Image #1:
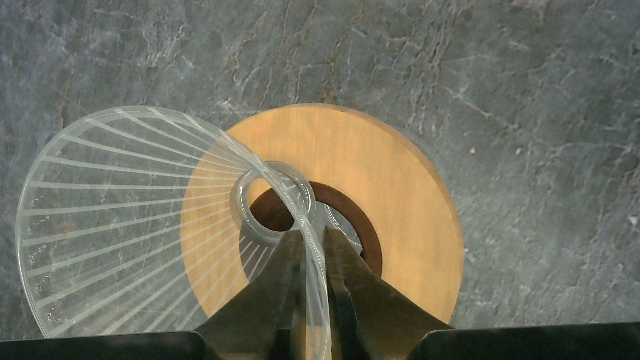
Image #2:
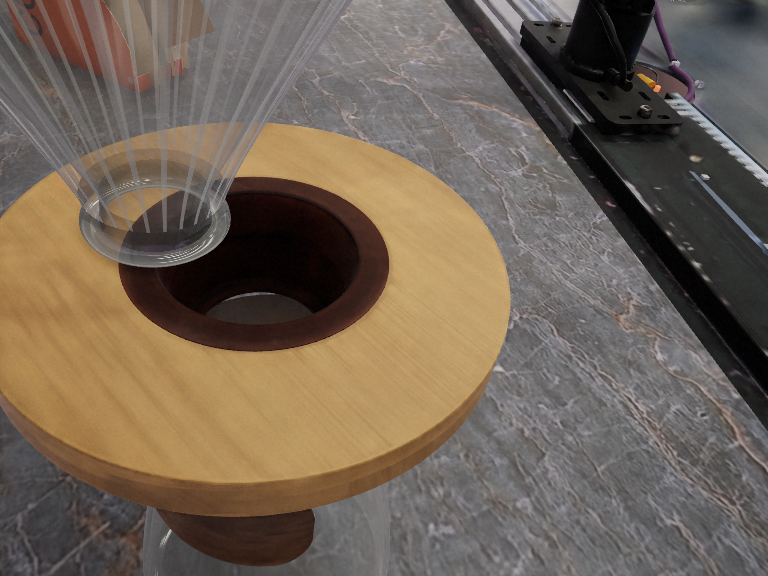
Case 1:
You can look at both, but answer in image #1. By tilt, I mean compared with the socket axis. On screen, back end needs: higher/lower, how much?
Higher, 2°
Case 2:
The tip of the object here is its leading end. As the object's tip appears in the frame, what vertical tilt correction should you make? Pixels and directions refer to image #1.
Tip tilted down
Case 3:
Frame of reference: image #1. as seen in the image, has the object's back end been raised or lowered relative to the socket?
it's been lowered.
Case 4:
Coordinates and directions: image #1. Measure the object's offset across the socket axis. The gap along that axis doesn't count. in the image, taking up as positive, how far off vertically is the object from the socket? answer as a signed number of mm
+22.0 mm
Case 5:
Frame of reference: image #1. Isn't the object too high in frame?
Yes
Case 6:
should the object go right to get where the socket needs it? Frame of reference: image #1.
yes
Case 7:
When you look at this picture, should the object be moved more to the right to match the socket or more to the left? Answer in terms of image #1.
right
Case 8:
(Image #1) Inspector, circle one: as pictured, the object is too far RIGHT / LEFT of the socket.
Left
